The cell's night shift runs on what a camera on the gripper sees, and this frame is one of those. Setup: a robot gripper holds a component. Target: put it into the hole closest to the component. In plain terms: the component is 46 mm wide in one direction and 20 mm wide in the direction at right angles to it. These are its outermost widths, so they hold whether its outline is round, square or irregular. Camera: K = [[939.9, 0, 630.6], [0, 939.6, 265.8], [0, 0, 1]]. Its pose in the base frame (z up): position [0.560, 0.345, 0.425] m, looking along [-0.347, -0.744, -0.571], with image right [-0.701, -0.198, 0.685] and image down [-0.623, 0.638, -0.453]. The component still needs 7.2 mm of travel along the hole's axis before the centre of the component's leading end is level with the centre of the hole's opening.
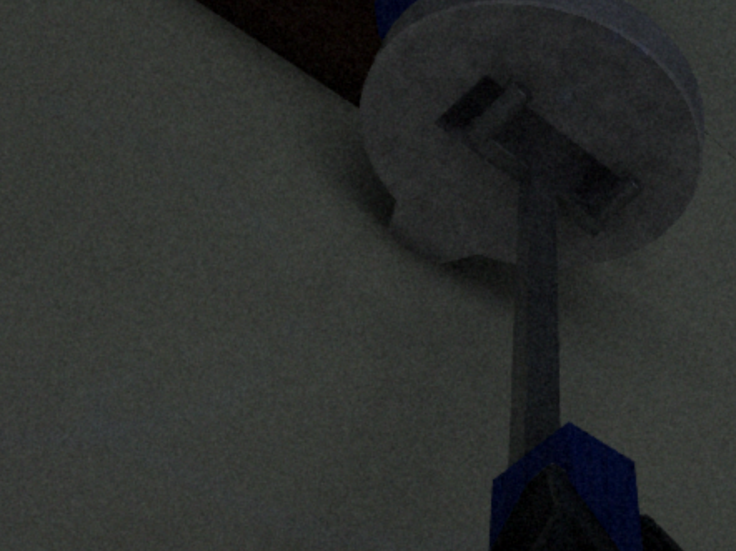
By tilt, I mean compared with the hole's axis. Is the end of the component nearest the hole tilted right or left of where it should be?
left
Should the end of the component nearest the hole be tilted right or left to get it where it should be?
right
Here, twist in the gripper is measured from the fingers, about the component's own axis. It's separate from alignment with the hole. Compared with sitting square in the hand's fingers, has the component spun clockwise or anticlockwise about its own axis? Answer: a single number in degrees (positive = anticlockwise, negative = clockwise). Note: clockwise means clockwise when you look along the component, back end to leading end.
0
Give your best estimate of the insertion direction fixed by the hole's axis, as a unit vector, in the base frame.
[0.16, -0.99, 0.00]
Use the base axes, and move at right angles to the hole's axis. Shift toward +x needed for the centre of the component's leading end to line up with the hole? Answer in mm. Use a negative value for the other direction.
2.2
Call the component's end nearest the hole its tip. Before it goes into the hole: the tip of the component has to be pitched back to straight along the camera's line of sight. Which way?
Toward the lens
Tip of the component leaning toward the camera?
No
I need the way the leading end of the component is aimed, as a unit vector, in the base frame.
[0.16, -0.96, -0.23]
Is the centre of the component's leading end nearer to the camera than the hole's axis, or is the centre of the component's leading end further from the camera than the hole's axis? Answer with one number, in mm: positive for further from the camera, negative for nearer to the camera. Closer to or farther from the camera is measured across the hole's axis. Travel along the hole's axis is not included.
-7.4
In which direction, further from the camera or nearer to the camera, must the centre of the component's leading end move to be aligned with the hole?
further
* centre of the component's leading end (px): (556, 155)
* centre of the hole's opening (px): (531, 152)
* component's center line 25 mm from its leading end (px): (557, 208)
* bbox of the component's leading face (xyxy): [464, 76, 643, 226]
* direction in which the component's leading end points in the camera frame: [-0.07, -0.61, 0.79]
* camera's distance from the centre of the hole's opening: 26.2 cm
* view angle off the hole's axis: 42°
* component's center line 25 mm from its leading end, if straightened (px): (543, 221)
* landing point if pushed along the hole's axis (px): (560, 138)
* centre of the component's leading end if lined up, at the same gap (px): (527, 170)
